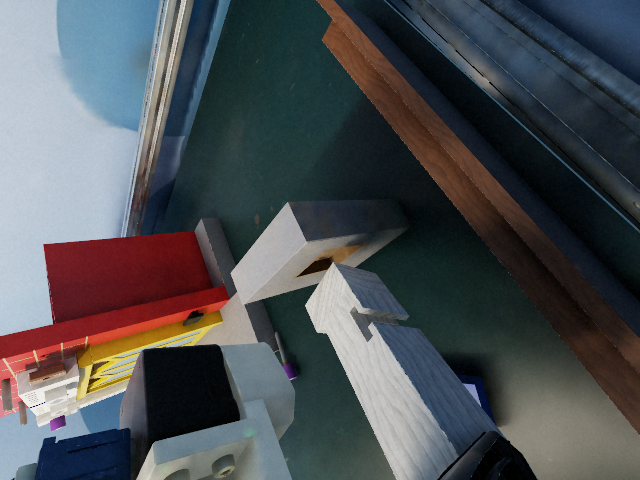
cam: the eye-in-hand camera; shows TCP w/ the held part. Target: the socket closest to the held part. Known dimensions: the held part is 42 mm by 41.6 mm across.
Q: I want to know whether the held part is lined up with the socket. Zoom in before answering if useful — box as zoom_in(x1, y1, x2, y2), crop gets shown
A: zoom_in(170, 150, 500, 480)
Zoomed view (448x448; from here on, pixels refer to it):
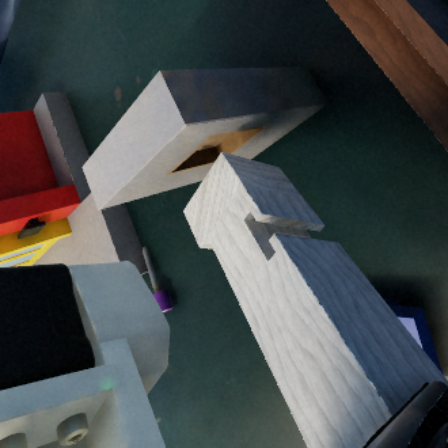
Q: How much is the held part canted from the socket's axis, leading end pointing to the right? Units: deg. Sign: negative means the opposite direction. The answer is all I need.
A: -4
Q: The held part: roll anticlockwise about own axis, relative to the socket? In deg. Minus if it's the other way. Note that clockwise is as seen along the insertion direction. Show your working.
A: Across its leading end, its midline runs from (213, 216) to (251, 159)
Matched to the socket, that would run from (217, 216) to (247, 158)
So it's rolled about 8° clockwise
Answer: -8
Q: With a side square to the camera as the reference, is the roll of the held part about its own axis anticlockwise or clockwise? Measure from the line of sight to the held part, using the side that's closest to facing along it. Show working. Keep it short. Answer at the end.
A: Across its leading end, its midline runs from (213, 216) to (251, 159)
Square to the camera, that would run from (199, 208) to (264, 169)
So it's rolled about 34° anticlockwise
Answer: Anticlockwise
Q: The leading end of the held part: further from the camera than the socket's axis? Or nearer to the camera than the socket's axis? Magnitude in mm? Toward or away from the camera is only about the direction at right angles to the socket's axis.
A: Hard to tell from this view: somewhere between 20.0 mm nearer and 5.0 mm nearer. I'd look again from closer, or from another side.
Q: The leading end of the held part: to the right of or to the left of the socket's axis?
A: Left
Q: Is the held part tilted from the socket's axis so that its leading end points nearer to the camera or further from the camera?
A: Further
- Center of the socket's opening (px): (217, 149)
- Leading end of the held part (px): (232, 188)
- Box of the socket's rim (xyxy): [170, 127, 264, 172]
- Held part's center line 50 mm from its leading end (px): (276, 261)
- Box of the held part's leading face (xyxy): [182, 151, 279, 220]
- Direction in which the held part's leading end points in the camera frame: [-0.35, -0.54, 0.77]
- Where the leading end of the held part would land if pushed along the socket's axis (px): (212, 149)
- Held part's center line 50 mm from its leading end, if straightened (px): (275, 276)
